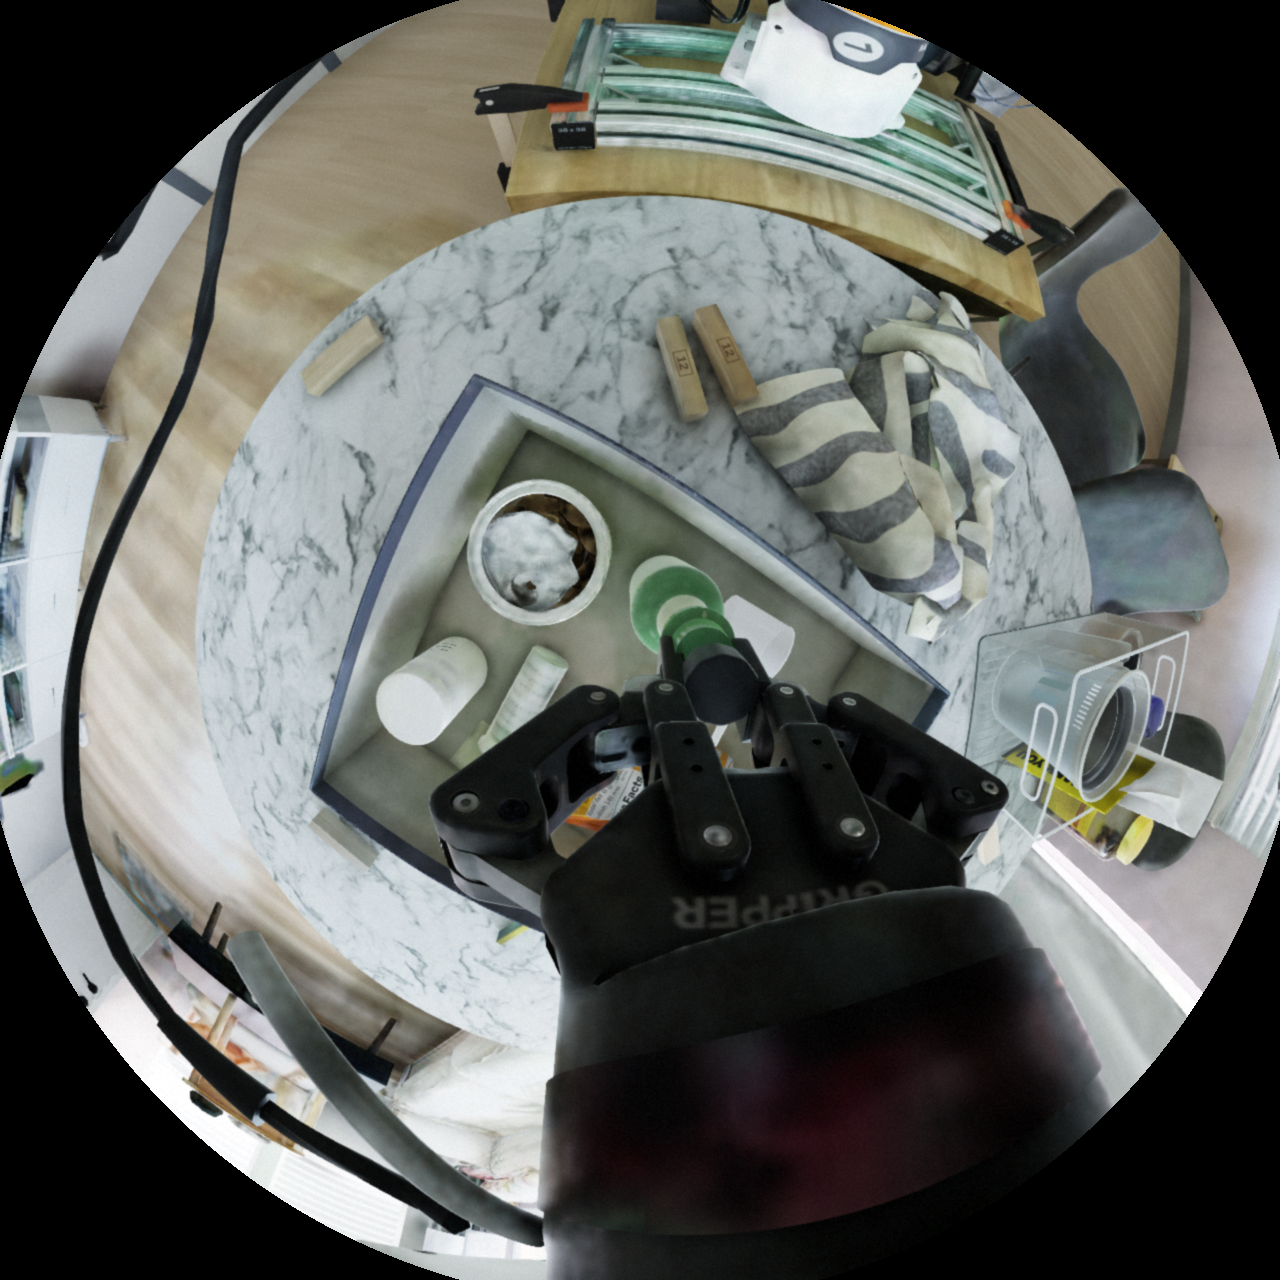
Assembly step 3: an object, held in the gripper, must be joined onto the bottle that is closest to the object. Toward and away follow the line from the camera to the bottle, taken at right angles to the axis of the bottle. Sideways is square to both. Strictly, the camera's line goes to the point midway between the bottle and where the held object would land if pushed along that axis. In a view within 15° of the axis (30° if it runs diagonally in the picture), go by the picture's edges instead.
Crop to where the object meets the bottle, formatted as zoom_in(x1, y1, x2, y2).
zoom_in(630, 600, 760, 730)
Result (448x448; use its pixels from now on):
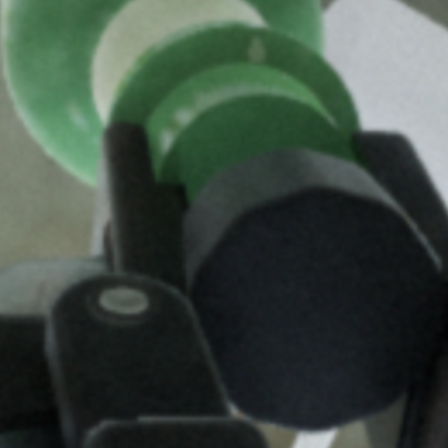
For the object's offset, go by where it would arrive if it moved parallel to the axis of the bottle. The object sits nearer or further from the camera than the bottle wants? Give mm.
Further, 5.1 mm.
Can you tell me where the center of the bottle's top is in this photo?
[258, 196]
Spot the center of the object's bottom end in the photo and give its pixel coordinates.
[288, 263]
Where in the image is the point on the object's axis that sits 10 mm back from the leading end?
[307, 299]
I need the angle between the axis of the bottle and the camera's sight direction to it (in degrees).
18
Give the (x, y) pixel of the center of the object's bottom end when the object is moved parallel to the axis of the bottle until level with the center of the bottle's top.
[277, 243]
